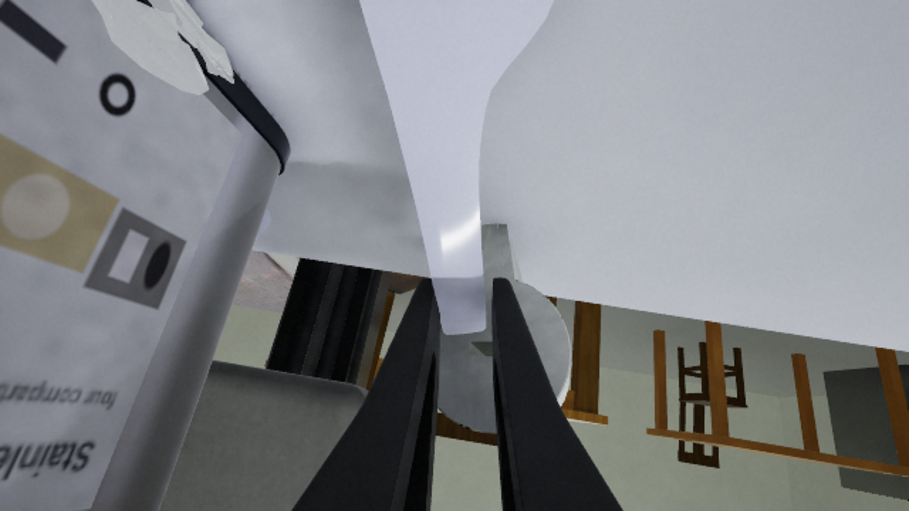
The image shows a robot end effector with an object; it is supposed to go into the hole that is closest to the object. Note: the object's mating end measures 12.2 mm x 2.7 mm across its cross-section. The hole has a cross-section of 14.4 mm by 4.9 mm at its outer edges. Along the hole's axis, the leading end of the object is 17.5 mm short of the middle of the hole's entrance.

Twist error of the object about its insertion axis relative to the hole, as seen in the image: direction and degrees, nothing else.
counterclockwise 9.0°
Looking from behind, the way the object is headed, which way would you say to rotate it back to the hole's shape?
Clockwise.
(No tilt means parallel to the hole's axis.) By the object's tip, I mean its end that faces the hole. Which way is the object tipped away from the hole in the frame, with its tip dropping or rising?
dropping
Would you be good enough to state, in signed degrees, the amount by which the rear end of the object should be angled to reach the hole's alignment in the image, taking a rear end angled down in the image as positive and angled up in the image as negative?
+4.2°
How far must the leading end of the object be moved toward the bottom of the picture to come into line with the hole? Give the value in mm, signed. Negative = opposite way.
2
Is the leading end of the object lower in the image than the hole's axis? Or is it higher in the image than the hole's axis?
Higher
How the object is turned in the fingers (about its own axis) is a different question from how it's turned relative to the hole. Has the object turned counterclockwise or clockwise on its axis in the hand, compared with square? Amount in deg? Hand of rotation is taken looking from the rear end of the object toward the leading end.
Counterclockwise, 6.3 degrees
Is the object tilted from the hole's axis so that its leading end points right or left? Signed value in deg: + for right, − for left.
-12.1
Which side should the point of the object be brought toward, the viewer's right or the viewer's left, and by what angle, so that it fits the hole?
The viewer's right, 12.1°
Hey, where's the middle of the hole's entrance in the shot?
[490, 349]
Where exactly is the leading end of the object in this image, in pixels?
[464, 331]
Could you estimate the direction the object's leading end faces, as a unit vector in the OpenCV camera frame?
[0.04, 0.46, 0.89]
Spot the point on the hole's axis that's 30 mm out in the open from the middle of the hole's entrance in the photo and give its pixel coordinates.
[471, 328]
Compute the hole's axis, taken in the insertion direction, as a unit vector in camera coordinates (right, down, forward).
[0.24, 0.38, 0.89]
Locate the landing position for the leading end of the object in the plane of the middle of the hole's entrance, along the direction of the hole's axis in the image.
[476, 342]
